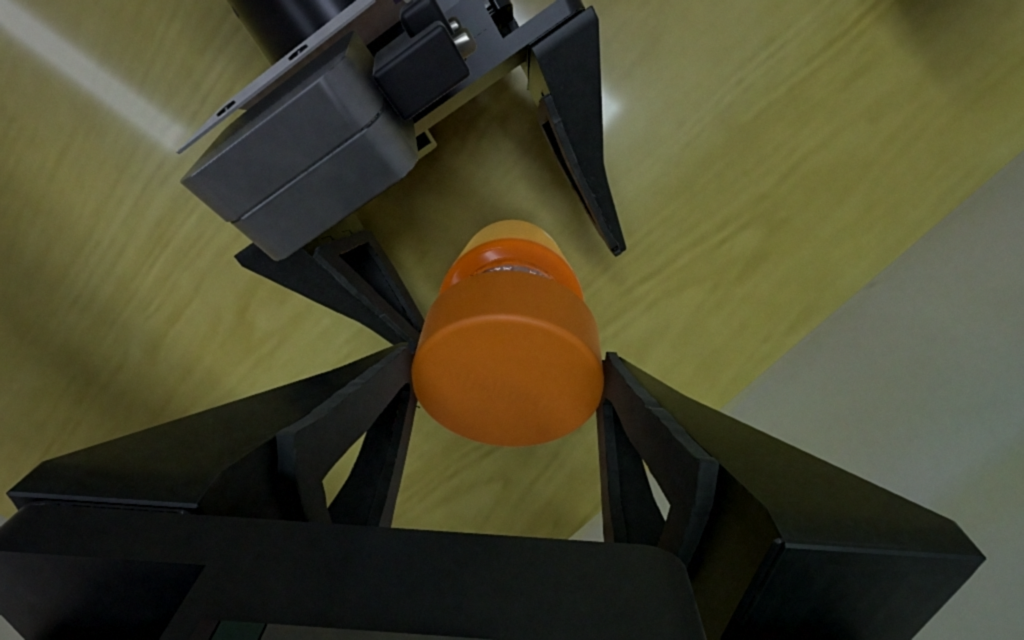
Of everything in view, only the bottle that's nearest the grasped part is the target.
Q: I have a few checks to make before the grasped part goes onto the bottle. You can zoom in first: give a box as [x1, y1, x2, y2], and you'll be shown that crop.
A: [390, 190, 670, 470]
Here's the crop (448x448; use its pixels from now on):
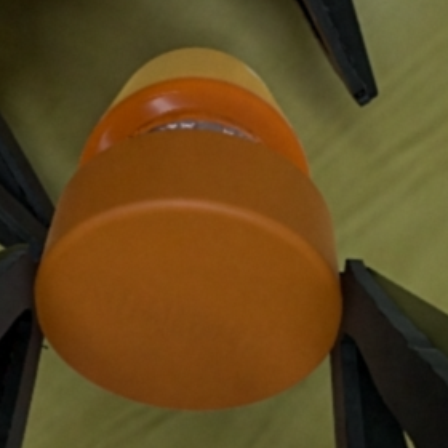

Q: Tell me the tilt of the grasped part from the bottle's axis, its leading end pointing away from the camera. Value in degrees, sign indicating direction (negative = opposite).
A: -23

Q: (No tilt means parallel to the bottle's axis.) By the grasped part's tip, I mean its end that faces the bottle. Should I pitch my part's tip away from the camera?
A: Yes.

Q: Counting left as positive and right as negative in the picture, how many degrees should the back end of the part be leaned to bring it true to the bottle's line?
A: -2°

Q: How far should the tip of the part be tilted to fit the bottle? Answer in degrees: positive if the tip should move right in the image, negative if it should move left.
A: -2°
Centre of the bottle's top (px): (191, 225)
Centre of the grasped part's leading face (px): (193, 244)
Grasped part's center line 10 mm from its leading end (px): (189, 284)
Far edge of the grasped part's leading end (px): (192, 336)
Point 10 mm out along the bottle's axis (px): (190, 242)
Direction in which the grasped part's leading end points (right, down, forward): [0.06, -0.64, 0.77]
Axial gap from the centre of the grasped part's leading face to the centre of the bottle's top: 10.5 mm
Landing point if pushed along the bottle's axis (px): (193, 226)
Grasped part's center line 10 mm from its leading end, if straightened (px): (192, 264)
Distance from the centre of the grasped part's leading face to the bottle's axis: 0.4 mm
